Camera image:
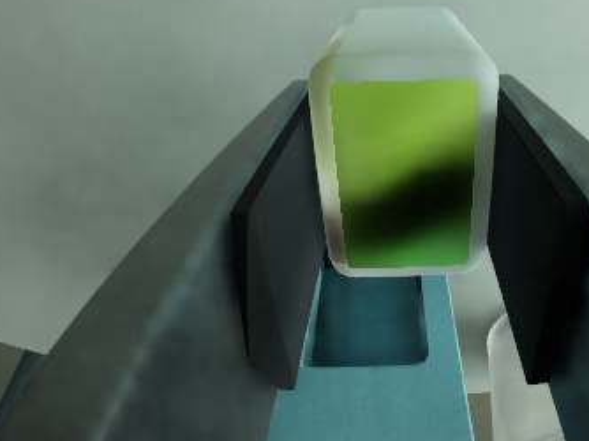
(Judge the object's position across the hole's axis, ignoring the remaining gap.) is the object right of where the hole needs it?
yes
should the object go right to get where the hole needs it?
no
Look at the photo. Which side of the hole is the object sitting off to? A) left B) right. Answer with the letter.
B
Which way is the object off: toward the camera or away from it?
Toward the camera, 5.3 mm.
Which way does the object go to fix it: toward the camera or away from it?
Away from the camera, 5.3 mm.
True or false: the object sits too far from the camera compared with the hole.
False
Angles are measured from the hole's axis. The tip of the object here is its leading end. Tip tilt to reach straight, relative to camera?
3° away from the camera.
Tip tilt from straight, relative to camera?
3° toward the camera.
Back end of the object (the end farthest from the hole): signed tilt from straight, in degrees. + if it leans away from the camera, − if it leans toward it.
3°
